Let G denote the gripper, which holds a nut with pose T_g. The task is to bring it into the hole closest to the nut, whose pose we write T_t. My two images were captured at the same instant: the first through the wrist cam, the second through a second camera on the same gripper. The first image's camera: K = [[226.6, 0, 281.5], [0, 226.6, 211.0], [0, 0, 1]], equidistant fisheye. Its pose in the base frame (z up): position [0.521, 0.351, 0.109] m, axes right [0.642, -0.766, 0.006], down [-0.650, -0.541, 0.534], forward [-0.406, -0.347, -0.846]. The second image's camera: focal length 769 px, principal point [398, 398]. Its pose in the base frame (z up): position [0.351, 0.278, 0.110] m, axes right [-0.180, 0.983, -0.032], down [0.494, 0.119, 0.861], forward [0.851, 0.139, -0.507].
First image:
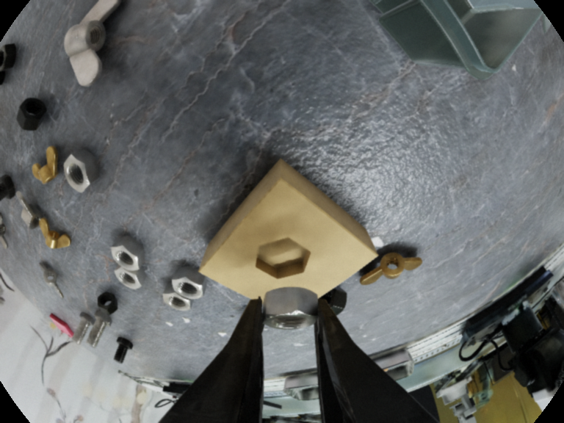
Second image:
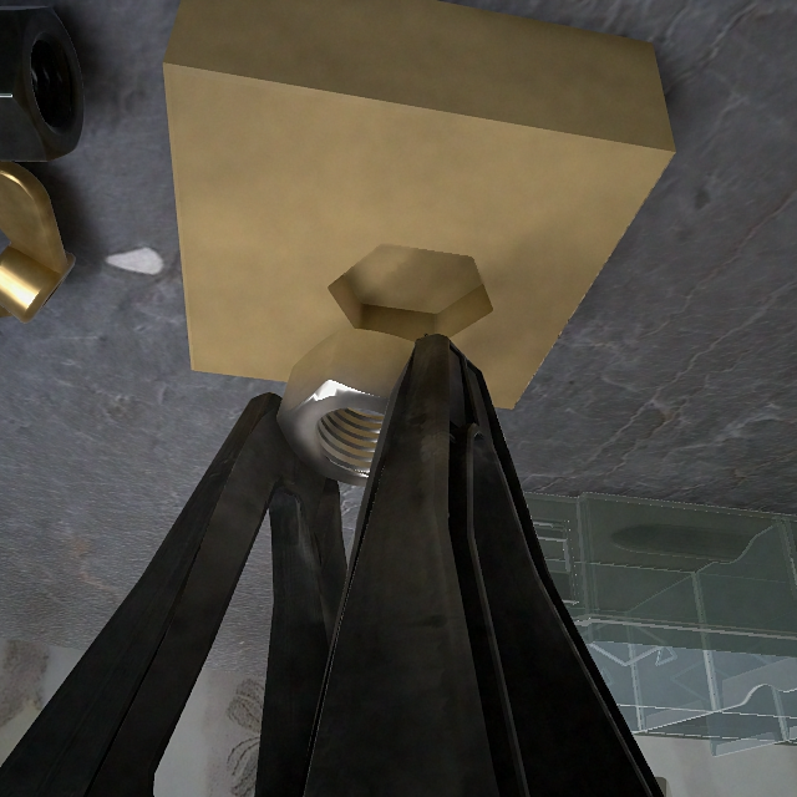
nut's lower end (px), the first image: [289, 297]
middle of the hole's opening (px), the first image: [282, 260]
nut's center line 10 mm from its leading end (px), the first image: [290, 316]
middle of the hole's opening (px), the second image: [411, 299]
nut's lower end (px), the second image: [375, 381]
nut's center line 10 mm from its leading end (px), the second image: [364, 429]
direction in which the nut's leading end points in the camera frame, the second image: [0.15, -0.75, 0.64]
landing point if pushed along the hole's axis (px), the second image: [380, 286]
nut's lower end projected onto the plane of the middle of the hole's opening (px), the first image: [288, 267]
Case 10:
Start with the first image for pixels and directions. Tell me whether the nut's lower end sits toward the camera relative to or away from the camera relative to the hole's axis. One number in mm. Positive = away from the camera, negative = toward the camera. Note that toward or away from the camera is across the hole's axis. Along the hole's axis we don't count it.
6
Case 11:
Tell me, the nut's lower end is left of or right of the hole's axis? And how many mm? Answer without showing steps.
3 mm right
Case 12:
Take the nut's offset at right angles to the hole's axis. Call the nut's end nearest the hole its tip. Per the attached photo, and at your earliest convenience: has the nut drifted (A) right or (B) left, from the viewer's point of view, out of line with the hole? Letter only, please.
A
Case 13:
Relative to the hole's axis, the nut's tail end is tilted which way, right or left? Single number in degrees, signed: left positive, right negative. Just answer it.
0
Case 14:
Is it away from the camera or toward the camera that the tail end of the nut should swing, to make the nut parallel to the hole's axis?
toward
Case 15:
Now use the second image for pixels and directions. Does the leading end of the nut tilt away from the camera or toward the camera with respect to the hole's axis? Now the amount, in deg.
10° away
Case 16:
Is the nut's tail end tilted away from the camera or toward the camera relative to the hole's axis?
toward
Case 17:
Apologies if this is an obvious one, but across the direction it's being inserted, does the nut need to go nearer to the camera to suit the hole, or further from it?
further
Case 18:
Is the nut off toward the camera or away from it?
toward
